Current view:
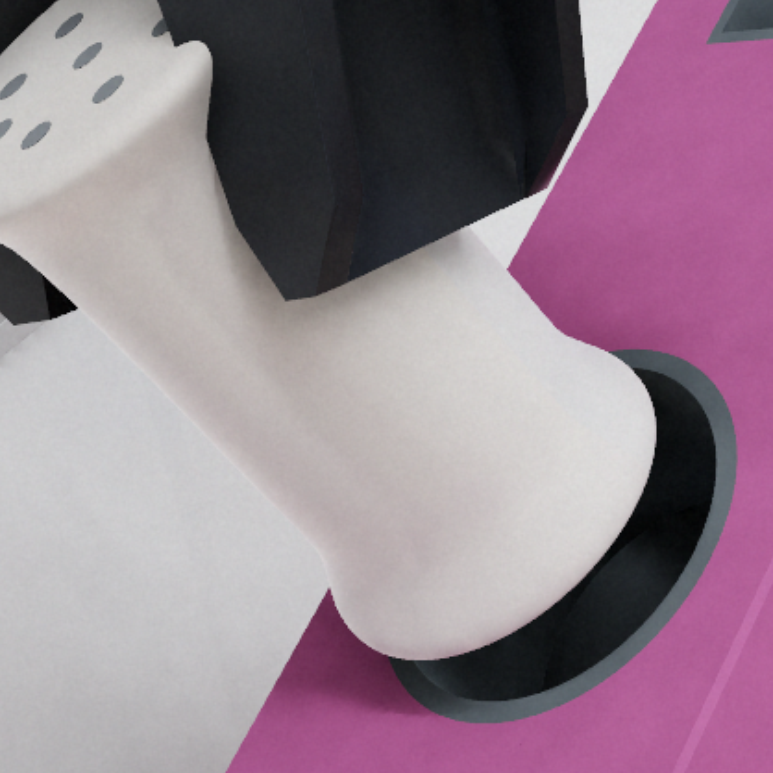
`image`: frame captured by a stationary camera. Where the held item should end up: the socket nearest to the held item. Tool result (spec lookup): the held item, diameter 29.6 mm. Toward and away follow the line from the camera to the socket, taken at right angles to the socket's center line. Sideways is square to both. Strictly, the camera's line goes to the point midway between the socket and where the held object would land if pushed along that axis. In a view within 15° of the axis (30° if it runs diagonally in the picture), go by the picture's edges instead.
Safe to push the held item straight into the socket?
Not yet. Tilt the held item's rear end 5° down in the image and 3° toward the camera, pivoting on its leading end. Move the held item 2 mm up in the image and 1 mm toward the camera. Then push it straight in.
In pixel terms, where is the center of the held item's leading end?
[498, 506]
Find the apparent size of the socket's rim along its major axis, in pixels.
388 px
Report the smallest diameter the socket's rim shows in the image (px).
244 px
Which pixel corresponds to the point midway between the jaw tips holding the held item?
[284, 252]
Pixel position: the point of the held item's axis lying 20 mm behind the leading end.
[346, 339]
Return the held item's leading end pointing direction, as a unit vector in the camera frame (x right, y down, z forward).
[0.57, 0.67, 0.47]
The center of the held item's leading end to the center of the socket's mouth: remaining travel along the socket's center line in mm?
4 mm
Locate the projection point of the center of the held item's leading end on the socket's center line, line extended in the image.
[520, 498]
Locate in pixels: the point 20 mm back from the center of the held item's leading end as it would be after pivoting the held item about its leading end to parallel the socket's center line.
[336, 360]
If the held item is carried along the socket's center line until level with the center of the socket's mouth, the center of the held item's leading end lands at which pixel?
[530, 534]
